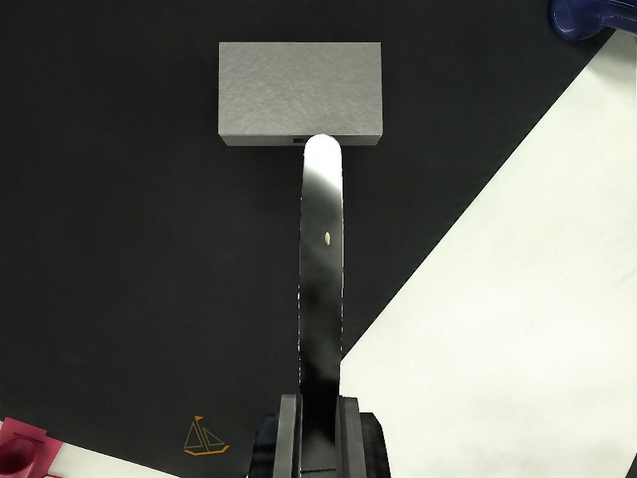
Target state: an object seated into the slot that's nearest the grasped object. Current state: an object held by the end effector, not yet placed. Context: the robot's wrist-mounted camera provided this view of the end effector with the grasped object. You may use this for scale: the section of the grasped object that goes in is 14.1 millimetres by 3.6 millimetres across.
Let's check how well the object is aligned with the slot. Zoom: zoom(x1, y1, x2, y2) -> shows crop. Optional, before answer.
zoom(200, 100, 420, 320)
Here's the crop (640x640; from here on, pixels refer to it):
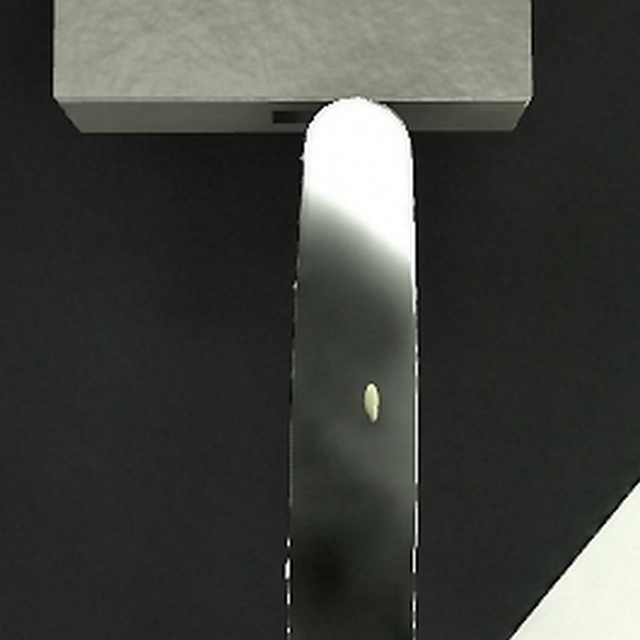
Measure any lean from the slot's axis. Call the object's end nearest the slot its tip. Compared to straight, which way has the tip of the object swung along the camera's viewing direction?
Toward the camera
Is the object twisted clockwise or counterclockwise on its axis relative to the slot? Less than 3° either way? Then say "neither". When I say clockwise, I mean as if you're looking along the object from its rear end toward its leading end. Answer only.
clockwise
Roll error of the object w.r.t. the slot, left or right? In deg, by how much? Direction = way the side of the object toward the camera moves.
right, 6°
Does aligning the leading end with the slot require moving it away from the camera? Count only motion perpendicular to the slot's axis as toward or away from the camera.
yes
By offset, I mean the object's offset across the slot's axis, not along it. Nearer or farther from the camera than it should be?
nearer
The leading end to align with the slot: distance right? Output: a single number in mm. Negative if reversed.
-2.9
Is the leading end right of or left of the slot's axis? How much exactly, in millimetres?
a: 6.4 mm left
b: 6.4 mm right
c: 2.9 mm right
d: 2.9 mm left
c
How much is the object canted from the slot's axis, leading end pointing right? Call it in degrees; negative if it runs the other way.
1
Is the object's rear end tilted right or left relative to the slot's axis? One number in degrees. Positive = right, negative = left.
-1
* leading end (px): [356, 102]
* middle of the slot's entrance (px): [332, 117]
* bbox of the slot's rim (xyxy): [270, 110, 395, 123]
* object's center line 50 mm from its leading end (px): [353, 536]
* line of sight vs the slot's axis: 70°
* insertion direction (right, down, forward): [-0.01, -1.00, 0.06]
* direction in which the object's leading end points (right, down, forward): [0.01, -1.00, -0.04]
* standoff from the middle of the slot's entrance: 1.2 mm
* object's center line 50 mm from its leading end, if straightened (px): [362, 542]
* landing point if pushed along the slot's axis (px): [356, 92]
